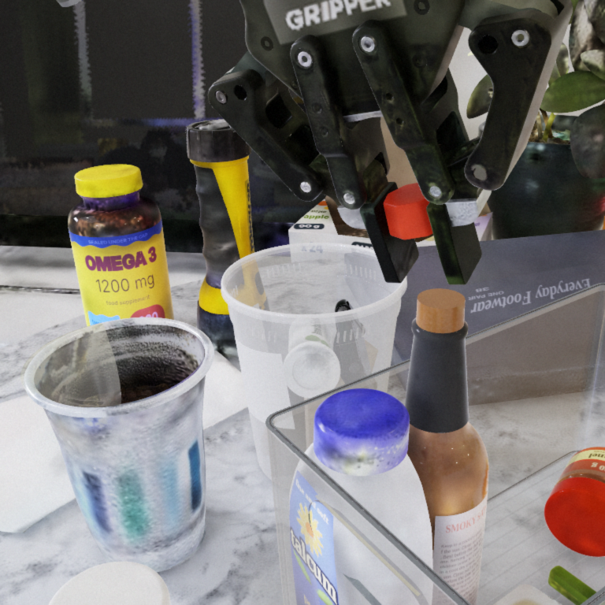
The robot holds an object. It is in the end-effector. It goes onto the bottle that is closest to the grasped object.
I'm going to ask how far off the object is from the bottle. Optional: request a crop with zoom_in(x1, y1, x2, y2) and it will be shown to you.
zoom_in(330, 130, 550, 350)
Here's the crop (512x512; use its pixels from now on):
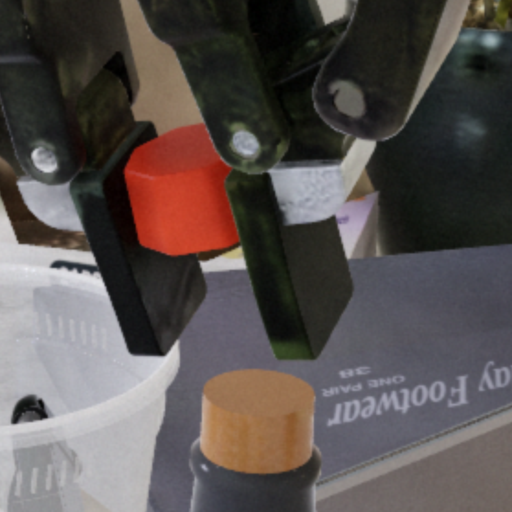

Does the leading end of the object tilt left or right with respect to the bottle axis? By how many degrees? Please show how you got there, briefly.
Leading end at (209, 222)
10 mm back along its center line: (196, 169)
If it were straight, that would be at (211, 166)
The difference has a component of 15.4 px left
At about 6.0 px/mm, that's 15.4 / 6.0 = 2.6 mm
Its top leans asin(2.6 / 10) = 15° that way, so its leading end points right
So: 15 degrees right

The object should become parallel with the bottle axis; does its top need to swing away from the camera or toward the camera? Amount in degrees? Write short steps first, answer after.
If it were straight, the object would be seen about 71° from end-on
It's seen about 67° from end-on
Its top leans 71 - 67 = 4° toward the camera, so its leading end points away from the camera
So: 4 degrees away

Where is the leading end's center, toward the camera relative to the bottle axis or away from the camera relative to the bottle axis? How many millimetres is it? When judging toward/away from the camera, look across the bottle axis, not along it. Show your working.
Leading end at (209, 222), bottle at (258, 392)
Gap along the axis ≈ 34.6 mm
Pushed straight on, it lands at (202, 404)
Its miss has a component of 15.3 px toward the camera
Scale that way ≈ 2.34 px/mm
Offset = 15.3 / 2.34 = 6.5 mm
So: 6.5 mm toward

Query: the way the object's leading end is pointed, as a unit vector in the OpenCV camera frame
[0.30, 0.85, 0.43]
